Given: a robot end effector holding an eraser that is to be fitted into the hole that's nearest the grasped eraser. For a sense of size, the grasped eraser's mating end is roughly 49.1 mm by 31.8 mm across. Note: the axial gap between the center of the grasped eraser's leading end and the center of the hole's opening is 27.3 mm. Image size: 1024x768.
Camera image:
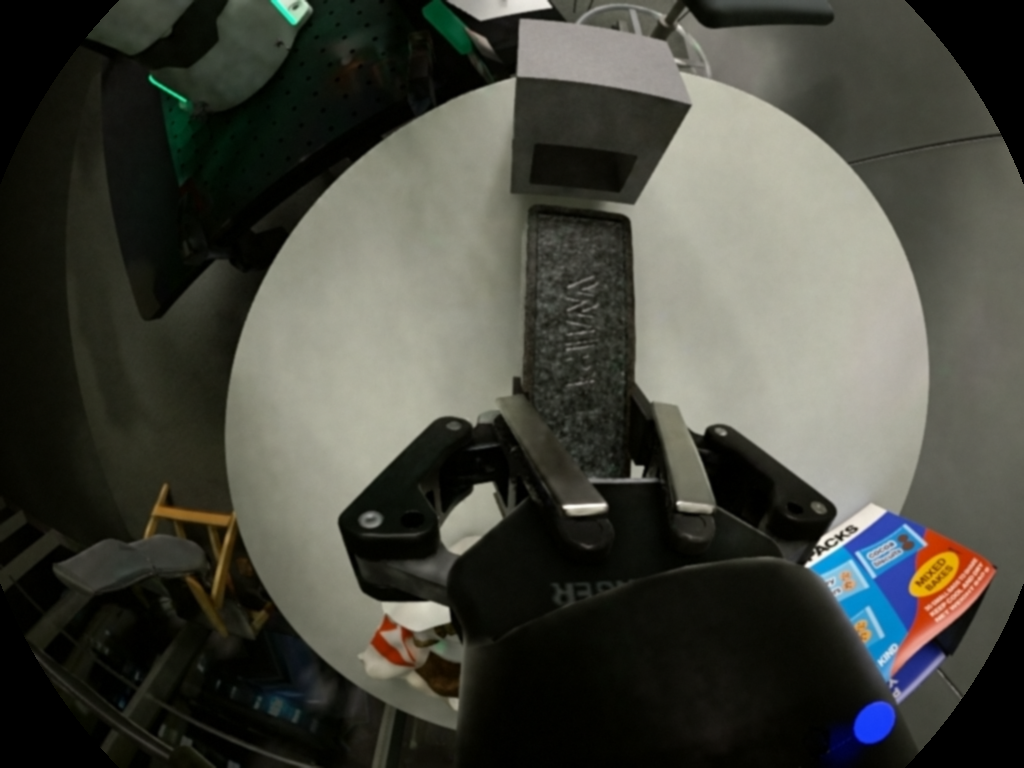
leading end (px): (573, 221)
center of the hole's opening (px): (581, 169)
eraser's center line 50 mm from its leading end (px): (574, 319)
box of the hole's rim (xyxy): [529, 142, 638, 193]
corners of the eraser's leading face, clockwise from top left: (531, 201), (628, 212), (608, 238), (524, 230)
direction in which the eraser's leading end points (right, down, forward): [0.03, -1.00, 0.04]
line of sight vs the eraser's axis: 63°
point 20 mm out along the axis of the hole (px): (583, 199)
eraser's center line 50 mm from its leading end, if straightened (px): (576, 316)
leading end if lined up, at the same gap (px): (584, 212)
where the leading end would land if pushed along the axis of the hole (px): (571, 179)
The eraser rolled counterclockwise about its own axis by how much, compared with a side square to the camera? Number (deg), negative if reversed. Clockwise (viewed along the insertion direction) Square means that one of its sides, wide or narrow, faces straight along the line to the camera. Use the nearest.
-13
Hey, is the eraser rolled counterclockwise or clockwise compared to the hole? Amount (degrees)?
clockwise, 1°
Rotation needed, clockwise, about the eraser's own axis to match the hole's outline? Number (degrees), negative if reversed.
-1
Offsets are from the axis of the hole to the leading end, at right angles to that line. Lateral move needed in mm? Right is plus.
5 mm
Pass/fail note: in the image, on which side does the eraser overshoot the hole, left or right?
Left
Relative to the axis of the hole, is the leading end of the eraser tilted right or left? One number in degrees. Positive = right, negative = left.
+1
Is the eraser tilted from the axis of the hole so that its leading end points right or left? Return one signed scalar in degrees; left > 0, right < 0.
-1
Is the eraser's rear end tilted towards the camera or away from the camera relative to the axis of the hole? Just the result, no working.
away
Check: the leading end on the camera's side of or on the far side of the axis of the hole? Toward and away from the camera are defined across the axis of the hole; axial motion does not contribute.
far side
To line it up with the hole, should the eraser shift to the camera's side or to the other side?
the camera's side
